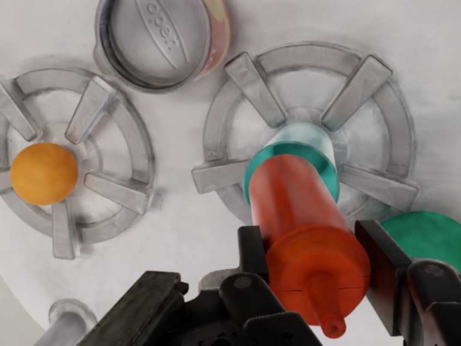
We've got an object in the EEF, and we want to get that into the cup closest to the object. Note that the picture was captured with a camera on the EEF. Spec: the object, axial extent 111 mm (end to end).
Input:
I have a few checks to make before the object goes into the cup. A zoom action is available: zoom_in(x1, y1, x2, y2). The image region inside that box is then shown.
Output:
zoom_in(110, 70, 380, 340)
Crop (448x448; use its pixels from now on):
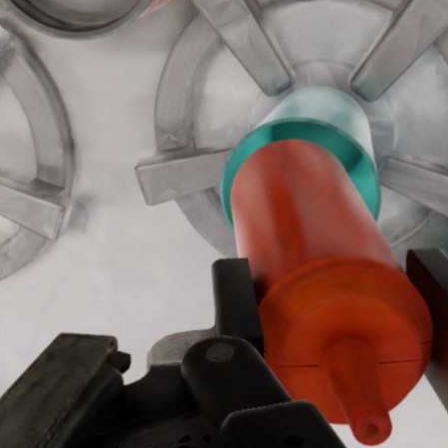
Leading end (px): (290, 196)
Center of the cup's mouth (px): (298, 195)
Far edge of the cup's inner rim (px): (276, 261)
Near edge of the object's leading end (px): (308, 140)
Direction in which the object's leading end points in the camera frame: [-0.01, -0.30, 0.95]
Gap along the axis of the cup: 10.3 mm
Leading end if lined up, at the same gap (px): (294, 208)
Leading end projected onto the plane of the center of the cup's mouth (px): (294, 184)
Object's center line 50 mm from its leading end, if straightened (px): (264, 270)
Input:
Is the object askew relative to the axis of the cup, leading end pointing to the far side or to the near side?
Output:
Far side
